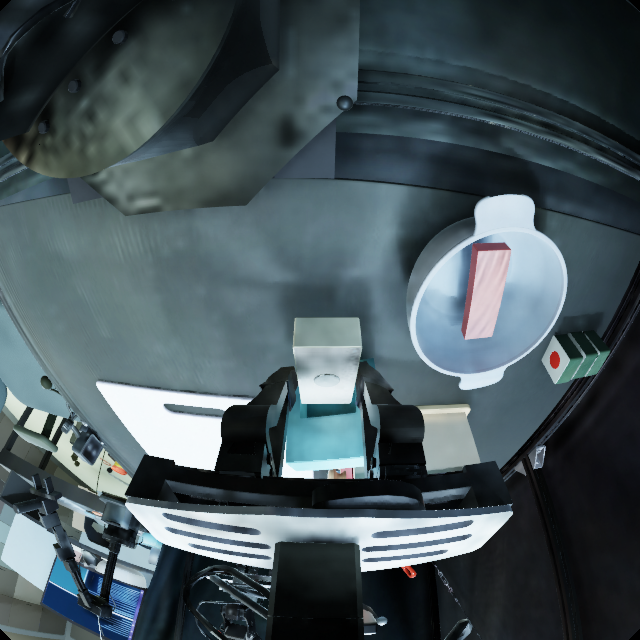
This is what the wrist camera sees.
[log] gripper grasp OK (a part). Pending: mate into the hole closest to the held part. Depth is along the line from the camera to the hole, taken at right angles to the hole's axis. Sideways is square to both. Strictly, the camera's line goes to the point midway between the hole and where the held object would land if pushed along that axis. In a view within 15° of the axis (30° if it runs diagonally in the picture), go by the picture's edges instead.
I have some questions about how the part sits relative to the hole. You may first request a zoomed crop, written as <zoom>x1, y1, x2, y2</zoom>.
<zoom>290, 310, 420, 440</zoom>
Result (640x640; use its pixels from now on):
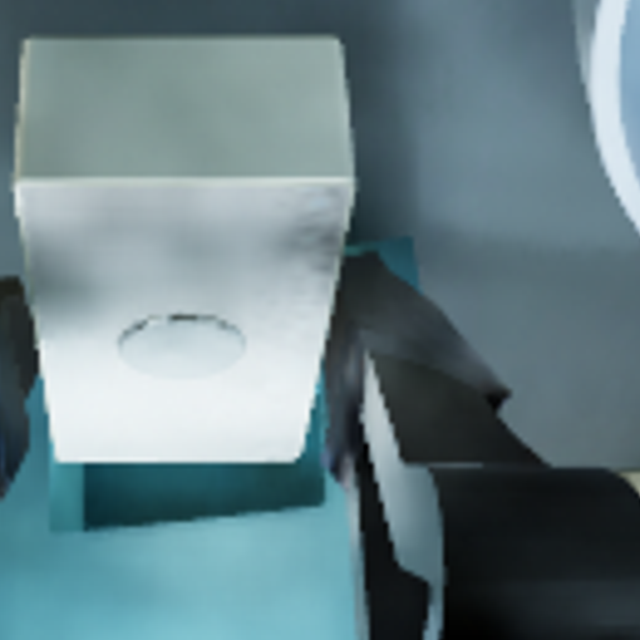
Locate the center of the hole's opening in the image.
(183, 439)
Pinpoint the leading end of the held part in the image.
(177, 399)
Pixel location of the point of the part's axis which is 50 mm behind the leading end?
(183, 205)
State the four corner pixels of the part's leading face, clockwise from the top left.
(60, 337), (292, 337), (299, 462), (56, 463)
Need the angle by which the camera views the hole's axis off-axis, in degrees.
28 deg
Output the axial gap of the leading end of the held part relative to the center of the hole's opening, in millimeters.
6.7 mm
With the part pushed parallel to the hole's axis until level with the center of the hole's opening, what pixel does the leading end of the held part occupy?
(186, 419)
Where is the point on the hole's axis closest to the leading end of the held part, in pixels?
(174, 420)
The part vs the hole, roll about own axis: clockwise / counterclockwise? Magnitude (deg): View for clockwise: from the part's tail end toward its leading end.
clockwise, 1 deg
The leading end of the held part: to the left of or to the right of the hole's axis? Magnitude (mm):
right, 1.7 mm
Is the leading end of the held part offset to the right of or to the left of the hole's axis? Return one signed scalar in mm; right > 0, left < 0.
+1.7
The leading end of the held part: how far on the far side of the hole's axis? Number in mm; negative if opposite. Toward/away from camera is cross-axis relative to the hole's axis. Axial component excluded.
+3.0
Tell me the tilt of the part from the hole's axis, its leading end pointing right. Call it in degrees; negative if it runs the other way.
-11
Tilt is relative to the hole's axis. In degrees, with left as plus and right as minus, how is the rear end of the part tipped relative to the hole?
-11°
